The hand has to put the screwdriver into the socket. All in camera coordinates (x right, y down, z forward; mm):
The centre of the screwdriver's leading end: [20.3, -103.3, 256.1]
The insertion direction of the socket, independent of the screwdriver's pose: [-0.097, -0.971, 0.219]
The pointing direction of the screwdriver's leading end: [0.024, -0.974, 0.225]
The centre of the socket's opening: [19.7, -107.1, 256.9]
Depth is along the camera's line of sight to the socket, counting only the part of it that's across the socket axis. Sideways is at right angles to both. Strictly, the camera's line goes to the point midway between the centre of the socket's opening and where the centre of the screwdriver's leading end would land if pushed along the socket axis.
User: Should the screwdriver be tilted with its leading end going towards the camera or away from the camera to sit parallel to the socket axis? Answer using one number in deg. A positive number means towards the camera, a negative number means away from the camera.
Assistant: 1.3

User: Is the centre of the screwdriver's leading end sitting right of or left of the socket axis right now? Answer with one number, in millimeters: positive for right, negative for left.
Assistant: 0.2

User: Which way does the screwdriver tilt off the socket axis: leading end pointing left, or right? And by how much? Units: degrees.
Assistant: 6.8 degrees right
